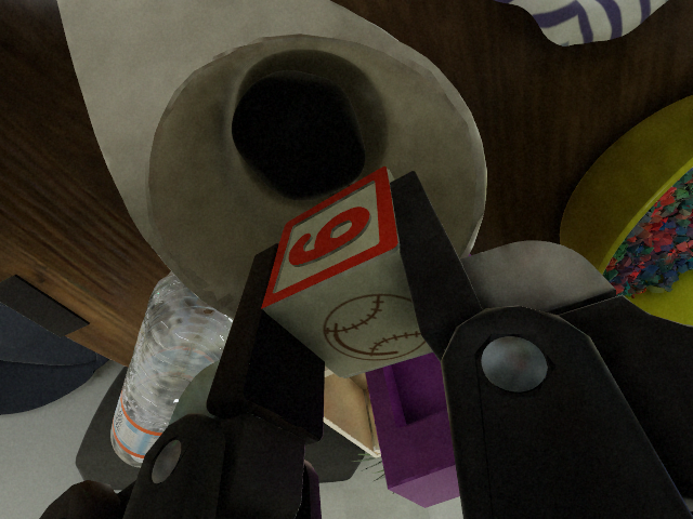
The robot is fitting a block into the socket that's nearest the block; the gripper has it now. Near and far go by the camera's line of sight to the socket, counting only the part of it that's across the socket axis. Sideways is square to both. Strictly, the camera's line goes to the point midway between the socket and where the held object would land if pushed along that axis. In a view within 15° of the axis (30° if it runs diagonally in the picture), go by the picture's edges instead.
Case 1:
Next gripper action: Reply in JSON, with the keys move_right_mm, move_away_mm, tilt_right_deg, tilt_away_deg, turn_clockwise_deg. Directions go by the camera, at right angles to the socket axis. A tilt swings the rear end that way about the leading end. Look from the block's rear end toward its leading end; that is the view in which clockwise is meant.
{"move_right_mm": -0.4, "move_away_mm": 8.9, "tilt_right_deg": 1, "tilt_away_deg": 0, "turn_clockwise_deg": -10}
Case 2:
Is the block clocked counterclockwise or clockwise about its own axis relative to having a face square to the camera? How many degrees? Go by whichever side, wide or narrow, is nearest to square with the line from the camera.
25° clockwise
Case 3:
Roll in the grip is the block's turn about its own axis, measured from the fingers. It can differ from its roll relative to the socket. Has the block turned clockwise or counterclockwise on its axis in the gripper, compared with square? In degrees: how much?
2° clockwise
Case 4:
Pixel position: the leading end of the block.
[391, 311]
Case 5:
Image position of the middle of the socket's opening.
[428, 360]
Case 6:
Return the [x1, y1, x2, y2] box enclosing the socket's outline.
[375, 303, 503, 429]
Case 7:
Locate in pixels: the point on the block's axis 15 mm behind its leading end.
[361, 276]
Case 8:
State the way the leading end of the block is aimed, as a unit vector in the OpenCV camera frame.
[0.54, 0.64, 0.54]
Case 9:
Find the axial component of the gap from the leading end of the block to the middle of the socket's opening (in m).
0.0399
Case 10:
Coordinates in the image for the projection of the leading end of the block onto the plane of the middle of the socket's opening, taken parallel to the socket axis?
[444, 378]
